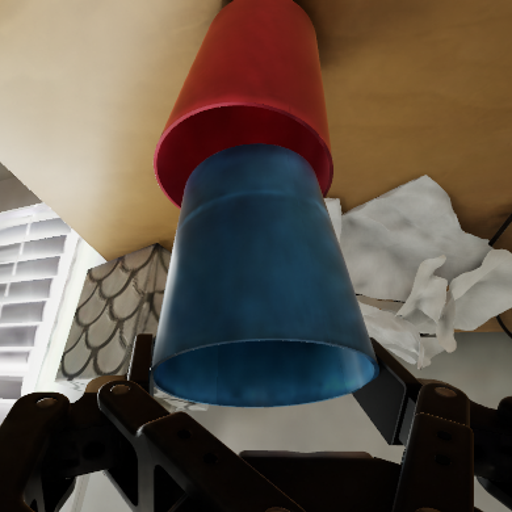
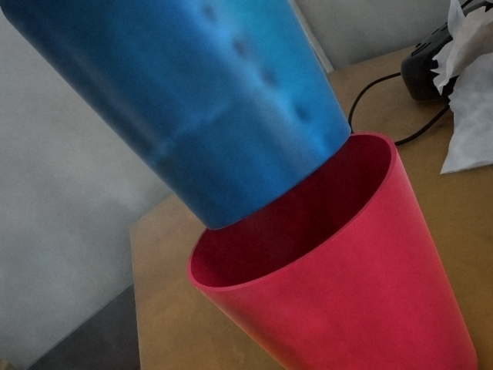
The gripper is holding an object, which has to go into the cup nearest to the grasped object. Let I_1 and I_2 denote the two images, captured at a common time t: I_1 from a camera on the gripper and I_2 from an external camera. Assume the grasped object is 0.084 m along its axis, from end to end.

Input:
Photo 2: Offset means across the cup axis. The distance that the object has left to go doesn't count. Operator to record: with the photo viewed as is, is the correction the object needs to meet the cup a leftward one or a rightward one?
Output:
Leftward
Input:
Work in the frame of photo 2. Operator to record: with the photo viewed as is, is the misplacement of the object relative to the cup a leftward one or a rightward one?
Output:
Rightward
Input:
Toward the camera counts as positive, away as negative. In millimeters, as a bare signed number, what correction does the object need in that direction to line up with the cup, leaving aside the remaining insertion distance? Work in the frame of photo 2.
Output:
4.4
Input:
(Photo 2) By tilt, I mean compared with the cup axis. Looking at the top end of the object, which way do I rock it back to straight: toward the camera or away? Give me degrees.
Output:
Toward the camera, 8.6°
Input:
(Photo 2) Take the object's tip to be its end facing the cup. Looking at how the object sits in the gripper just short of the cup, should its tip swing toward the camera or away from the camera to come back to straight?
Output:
Its tip should swing 8.6° away from the camera.
